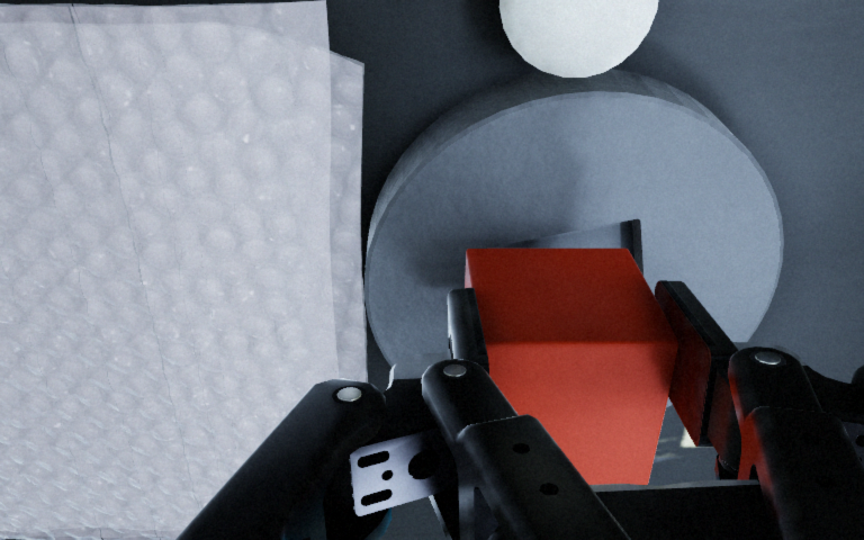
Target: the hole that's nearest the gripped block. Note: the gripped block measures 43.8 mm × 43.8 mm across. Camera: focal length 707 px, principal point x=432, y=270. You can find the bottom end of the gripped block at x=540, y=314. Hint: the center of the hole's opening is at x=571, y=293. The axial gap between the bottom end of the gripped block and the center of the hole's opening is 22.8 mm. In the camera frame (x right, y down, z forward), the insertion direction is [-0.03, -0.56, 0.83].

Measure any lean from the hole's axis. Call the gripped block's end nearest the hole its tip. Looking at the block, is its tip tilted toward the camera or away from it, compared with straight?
away
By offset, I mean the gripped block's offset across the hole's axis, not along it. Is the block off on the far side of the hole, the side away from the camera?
No
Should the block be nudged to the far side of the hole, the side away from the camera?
Yes
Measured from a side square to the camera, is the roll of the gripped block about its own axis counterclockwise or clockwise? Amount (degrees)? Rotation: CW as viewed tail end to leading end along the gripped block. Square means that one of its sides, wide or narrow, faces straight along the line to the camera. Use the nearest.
Clockwise, 18°
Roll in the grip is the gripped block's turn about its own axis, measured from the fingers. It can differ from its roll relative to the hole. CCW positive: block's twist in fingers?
-2°
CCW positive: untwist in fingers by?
+2°
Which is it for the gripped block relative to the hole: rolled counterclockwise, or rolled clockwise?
Clockwise
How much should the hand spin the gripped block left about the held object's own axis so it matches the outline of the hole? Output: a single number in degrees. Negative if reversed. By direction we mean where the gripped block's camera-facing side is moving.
+13
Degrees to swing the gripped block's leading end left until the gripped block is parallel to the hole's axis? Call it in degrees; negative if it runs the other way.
-1
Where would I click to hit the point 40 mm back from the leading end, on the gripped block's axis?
x=567, y=409
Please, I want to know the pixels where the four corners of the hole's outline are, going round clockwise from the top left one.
x=489, y=247, x=640, y=218, x=647, y=334, x=511, y=358
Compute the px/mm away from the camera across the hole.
2.5
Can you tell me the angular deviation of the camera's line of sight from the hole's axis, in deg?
38°
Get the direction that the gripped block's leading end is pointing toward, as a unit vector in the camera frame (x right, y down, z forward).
[-0.03, -0.50, 0.86]
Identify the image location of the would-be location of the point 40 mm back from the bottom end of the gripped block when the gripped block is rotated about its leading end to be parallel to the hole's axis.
x=566, y=418
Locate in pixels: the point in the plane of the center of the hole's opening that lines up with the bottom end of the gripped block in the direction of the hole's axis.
x=529, y=270
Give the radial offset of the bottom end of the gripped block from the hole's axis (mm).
17 mm
